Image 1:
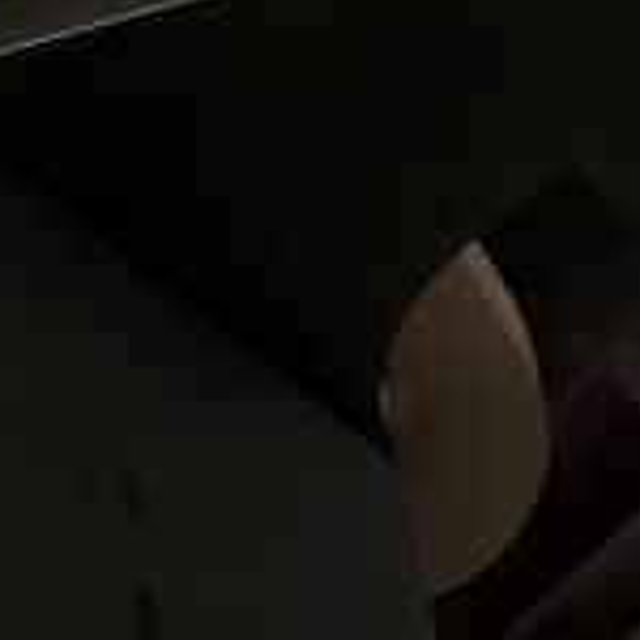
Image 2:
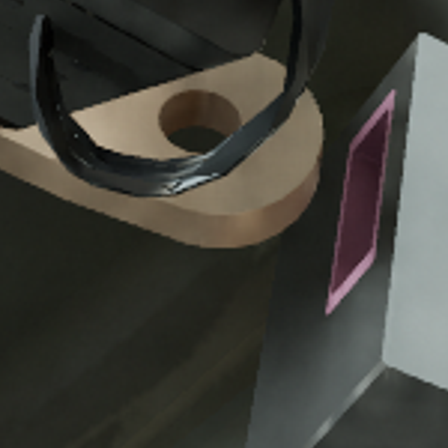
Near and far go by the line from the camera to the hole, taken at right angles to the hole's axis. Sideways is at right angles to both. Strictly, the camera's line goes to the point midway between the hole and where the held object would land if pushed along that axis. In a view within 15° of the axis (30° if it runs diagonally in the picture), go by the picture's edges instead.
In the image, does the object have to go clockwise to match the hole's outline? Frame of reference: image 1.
No.

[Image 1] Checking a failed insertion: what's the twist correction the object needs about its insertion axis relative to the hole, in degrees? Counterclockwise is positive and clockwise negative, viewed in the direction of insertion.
15.6°

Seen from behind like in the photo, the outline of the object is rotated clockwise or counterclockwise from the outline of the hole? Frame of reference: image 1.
clockwise

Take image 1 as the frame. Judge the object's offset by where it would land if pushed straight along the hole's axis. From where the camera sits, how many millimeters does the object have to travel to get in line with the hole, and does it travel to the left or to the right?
3.4 mm, to the right

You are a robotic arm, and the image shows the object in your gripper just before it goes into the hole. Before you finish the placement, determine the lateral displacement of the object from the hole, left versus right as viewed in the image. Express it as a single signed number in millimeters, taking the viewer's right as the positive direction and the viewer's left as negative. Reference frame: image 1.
-3.4 mm

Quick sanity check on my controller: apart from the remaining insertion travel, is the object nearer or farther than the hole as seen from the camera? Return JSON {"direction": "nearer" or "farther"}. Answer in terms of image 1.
{"direction": "nearer"}

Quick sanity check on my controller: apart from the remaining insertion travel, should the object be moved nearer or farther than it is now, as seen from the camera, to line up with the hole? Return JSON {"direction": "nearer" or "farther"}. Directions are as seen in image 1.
{"direction": "farther"}

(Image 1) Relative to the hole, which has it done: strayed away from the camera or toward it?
toward

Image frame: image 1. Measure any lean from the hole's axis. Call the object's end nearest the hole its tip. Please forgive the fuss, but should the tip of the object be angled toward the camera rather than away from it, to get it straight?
No

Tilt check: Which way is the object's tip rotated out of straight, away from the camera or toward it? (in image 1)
The tip is rotated 18.9° toward the camera.
